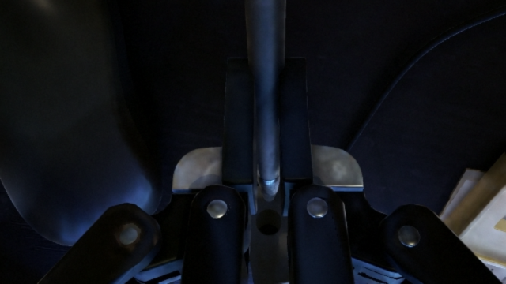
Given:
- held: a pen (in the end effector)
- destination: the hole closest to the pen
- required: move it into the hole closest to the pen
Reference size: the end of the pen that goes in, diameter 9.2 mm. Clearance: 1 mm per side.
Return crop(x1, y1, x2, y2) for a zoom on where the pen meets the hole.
crop(220, 130, 330, 240)
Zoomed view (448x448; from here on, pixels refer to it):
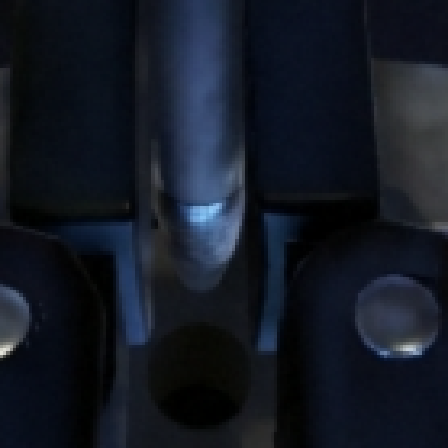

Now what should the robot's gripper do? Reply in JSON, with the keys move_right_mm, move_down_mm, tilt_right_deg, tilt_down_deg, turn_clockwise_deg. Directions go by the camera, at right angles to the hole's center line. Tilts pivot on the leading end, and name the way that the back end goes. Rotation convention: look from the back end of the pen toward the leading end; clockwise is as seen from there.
{"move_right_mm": 0.0, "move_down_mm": 4.7, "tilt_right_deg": 1, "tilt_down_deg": 12, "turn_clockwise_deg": 0}

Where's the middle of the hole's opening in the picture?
[199, 375]

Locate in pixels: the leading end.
[200, 273]

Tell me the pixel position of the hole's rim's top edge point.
[199, 323]

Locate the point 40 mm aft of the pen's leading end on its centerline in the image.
[196, 40]

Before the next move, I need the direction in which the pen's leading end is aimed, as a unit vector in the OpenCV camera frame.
[0.04, 0.55, 0.83]

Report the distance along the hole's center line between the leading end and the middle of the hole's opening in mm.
Unclear when looking along the axis: probably 6 to 28 mm. A side view would settle it.

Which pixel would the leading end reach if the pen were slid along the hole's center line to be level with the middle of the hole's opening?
[199, 331]
